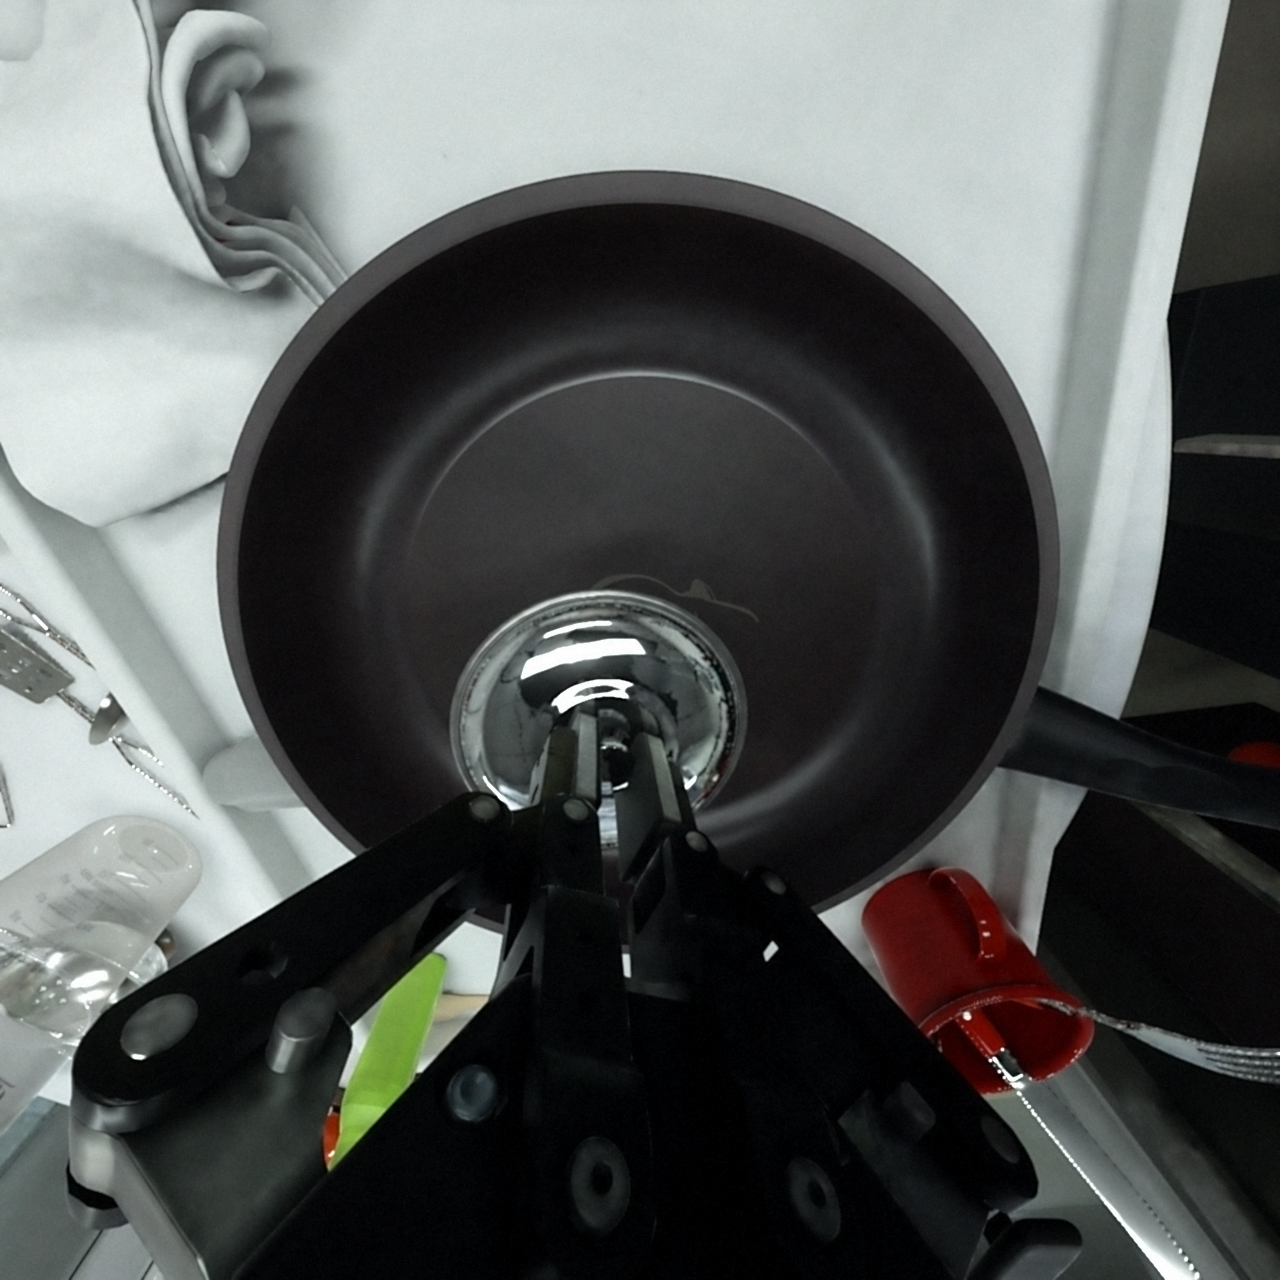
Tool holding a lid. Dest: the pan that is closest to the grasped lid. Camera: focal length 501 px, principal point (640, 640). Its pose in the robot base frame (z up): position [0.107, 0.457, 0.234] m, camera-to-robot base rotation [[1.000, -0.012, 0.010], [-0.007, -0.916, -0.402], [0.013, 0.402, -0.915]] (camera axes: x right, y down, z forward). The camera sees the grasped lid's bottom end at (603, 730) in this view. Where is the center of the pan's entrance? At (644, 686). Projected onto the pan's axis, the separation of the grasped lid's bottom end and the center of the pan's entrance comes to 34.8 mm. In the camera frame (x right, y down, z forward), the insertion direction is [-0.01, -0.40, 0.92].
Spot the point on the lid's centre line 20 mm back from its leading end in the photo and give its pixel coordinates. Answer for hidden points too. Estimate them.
(607, 765)
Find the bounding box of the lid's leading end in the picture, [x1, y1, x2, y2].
[452, 587, 745, 847]
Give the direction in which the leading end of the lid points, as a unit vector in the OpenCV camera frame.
[-0.12, -0.33, 0.93]
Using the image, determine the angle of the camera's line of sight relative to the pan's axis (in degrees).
29 degrees
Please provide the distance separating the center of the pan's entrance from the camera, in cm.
19.7 cm
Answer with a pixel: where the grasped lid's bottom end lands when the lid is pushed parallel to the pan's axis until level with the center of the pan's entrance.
(608, 679)
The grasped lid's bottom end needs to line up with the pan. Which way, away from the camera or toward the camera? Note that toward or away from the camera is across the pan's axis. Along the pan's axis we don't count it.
Away
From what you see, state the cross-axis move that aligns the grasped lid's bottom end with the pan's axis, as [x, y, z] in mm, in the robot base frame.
[14.0, -3.4, 0.0]
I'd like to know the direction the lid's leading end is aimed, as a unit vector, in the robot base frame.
[-0.11, -0.07, -0.99]
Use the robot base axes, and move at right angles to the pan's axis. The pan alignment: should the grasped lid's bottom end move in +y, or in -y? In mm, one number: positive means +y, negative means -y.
-3.4
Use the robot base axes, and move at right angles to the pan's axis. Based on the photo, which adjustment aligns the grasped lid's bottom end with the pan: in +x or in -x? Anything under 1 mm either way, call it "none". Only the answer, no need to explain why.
+x
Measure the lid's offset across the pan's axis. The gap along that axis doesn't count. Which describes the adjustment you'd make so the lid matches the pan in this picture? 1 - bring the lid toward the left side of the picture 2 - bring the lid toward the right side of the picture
2
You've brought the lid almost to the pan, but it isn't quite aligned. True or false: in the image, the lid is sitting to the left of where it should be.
True
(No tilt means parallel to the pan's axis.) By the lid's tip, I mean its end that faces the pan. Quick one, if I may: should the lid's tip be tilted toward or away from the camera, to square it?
Toward
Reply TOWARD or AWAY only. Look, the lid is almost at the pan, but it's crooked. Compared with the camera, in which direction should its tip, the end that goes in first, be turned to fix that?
TOWARD
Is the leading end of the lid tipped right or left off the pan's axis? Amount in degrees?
Left, 6 degrees
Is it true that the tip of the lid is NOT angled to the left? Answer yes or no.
no
